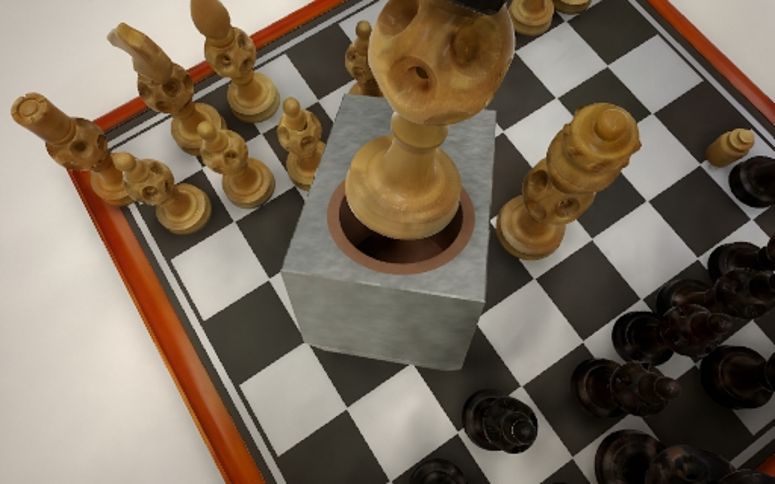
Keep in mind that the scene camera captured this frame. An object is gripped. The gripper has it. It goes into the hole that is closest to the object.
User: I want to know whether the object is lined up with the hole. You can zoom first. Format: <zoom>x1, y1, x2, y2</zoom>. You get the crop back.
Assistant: <zoom>170, 0, 610, 440</zoom>
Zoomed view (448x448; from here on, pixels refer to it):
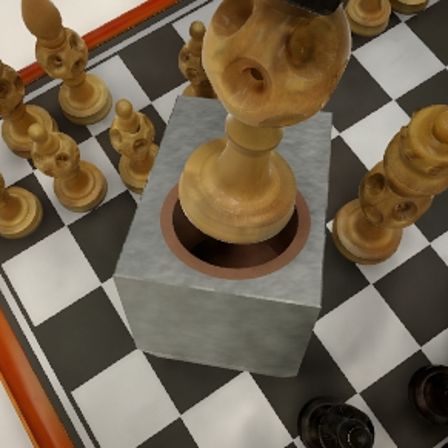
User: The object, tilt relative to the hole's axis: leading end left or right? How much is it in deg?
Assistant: 8 degrees left
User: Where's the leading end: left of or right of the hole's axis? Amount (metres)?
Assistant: 0.000 m
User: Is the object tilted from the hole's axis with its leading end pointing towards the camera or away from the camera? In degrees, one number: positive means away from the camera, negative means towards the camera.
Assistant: 4
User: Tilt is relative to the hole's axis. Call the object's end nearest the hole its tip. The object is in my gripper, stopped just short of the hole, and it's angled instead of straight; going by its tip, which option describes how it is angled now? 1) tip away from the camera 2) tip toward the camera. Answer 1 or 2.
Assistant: 1
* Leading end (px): (236, 197)
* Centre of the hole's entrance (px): (235, 215)
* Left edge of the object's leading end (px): (178, 189)
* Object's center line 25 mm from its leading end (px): (251, 139)
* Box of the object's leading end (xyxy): [178, 153, 292, 246]
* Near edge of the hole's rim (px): (232, 268)
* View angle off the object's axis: 39 degrees
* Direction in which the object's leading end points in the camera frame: [-0.14, 0.52, 0.84]
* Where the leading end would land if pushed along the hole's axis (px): (235, 216)
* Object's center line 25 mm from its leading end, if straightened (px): (238, 134)
